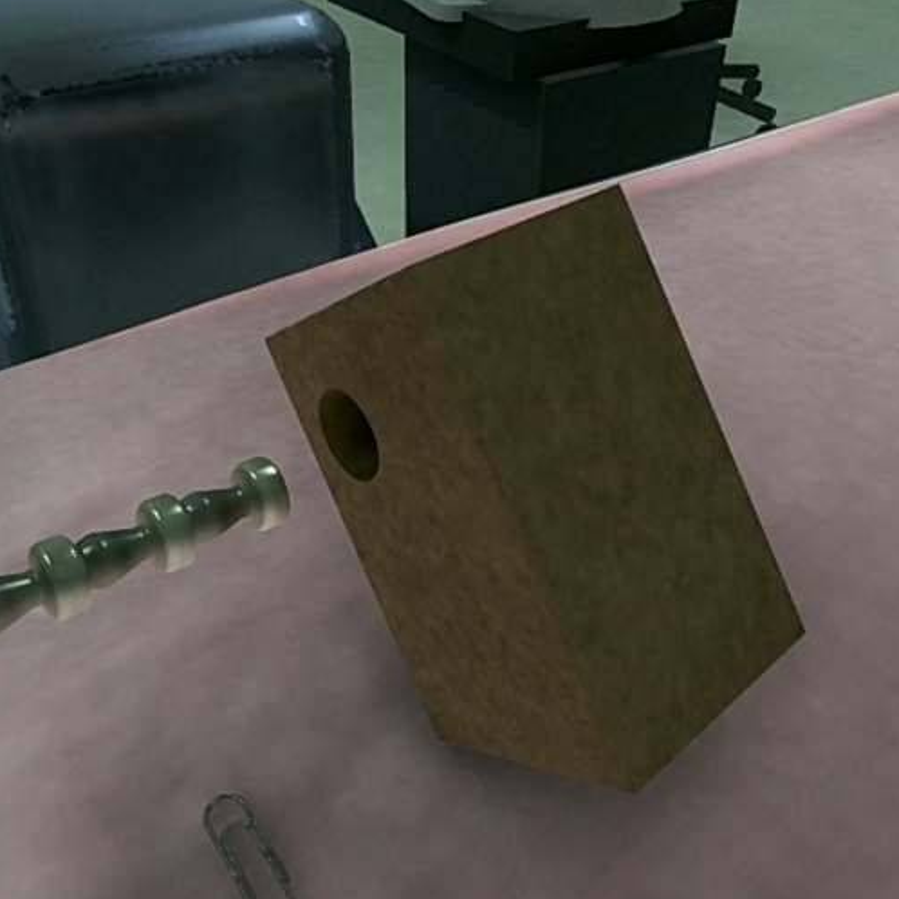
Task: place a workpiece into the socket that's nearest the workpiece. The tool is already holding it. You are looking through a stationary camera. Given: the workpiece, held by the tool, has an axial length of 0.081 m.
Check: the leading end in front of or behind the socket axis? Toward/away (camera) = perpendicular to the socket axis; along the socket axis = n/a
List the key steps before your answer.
Leading end at [273, 487], socket at [348, 435]
Gap along the axis ≈ 15.7 mm
Pushed straight in, it lands at [350, 448]
Its miss has a component of 3.2 px away from the viewer
Scale that way ≈ 2.64 px/mm
Offset = 3.2 / 2.64 = 1.2 mm
Answer: Behind

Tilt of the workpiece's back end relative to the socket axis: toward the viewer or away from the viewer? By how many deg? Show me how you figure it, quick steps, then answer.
If it were straight, the workpiece would be seen about 68° from end-on
It's seen about 65° from end-on
Its back end leans 68 - 65 = 3° toward the viewer, so its leading end points away from the viewer
Answer: 3° toward

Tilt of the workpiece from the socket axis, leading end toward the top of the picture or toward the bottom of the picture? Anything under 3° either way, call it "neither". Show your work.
Leading end at [273, 487]
30 mm back along its center line: [95, 560]
If it were straight, that would be at [98, 576]
The difference has a component of 15.5 px toward the top of the picture
At about 6.91 px/mm, that's 15.5 / 6.91 = 2.2 mm
Its back end leans asin(2.2 / 30) = 4° that way, so its leading end points toward the bottom of the picture
Answer: Down

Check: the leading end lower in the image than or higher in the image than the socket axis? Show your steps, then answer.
Leading end at [273, 487], socket at [348, 435]
Gap along the axis ≈ 15.7 mm
Pushed straight in, it lands at [350, 448]
Its miss has a component of 13.0 px toward the bottom of the picture
Scale that way ≈ 5.84 px/mm
Offset = 13.0 / 5.84 = 2.2 mm
Answer: Lower

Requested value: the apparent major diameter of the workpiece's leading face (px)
71

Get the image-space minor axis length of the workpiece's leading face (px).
31

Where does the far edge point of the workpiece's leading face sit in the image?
[260, 494]

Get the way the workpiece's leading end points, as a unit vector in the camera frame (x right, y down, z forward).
[0.75, -0.26, 0.60]
